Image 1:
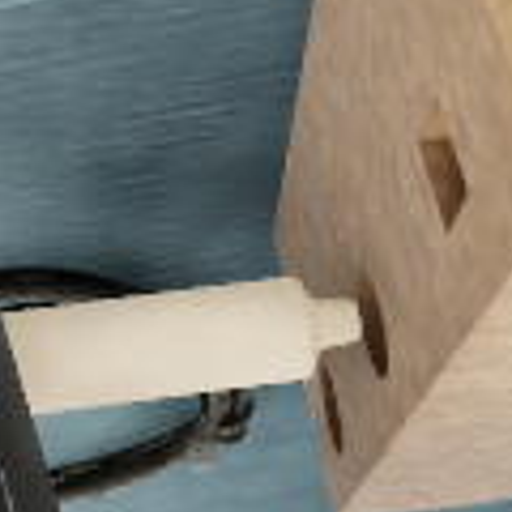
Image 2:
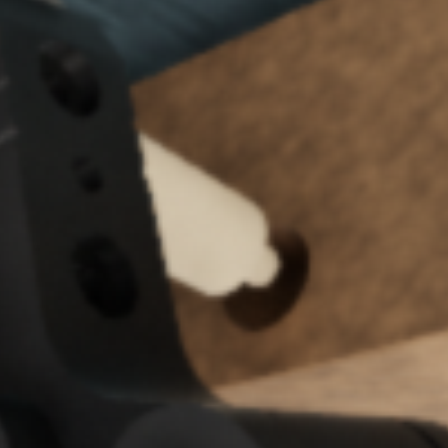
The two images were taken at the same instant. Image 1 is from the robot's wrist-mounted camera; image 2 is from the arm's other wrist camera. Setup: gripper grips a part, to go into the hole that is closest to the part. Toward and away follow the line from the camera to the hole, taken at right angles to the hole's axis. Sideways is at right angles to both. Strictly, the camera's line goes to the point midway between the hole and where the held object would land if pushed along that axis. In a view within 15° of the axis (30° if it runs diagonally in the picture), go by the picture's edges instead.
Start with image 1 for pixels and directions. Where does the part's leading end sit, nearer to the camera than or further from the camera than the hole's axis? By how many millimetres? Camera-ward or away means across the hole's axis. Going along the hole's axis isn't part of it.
Nearer, 2 mm
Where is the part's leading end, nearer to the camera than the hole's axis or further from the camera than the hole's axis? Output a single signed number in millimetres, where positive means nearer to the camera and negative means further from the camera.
2
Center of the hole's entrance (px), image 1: (371,320)
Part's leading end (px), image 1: (357,319)
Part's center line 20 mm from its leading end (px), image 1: (184,341)
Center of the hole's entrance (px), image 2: (265,277)
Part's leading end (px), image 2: (266,269)
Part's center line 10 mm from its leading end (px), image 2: (206,235)
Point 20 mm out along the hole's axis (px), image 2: (140,210)
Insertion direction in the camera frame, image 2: [0.71, 0.49, 0.51]
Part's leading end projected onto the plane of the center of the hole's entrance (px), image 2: (276,275)
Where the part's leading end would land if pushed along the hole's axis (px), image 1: (373,317)
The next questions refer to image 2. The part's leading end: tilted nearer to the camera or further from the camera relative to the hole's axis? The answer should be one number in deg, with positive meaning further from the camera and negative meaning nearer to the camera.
0
